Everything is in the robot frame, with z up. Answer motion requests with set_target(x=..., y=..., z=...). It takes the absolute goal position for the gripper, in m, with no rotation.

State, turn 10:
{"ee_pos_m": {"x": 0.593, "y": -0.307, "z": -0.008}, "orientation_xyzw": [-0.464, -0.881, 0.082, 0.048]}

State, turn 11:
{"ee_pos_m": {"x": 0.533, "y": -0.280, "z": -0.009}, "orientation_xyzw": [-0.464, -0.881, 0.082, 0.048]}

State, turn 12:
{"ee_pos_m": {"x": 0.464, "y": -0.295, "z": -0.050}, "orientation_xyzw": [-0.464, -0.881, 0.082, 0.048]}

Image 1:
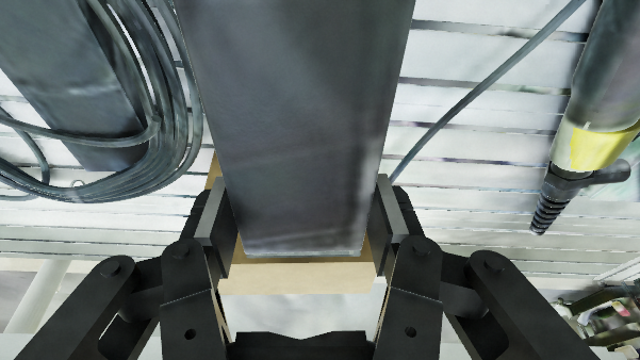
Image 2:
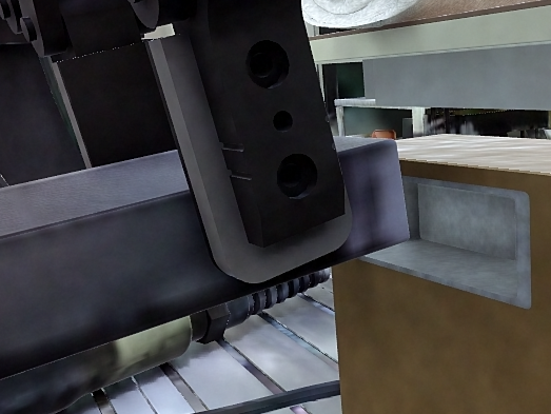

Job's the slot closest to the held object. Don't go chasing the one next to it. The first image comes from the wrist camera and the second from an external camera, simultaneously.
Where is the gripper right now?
{"x": 0.464, "y": -0.295, "z": -0.050}
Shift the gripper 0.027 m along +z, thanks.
set_target(x=0.464, y=-0.295, z=-0.023)
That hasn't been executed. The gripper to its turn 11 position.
set_target(x=0.533, y=-0.280, z=-0.009)
